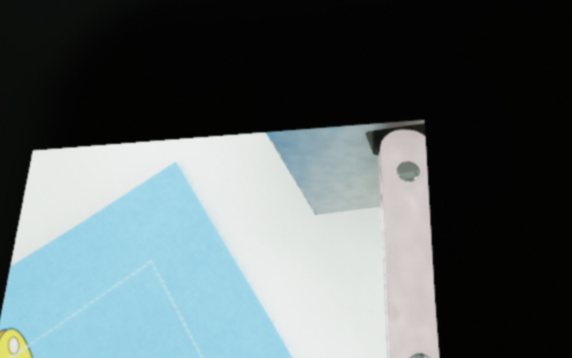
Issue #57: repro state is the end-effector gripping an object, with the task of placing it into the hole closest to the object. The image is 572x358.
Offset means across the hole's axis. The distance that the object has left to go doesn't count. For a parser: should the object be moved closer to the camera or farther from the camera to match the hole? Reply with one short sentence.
It should be moved farther from the camera.

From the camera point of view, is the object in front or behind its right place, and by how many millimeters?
In front, 2.0 mm

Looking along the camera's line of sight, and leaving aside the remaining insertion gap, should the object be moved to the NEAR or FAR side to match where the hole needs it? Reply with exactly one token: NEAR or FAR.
FAR

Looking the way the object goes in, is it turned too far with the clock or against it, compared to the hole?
With it

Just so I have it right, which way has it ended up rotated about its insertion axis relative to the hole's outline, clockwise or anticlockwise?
Clockwise
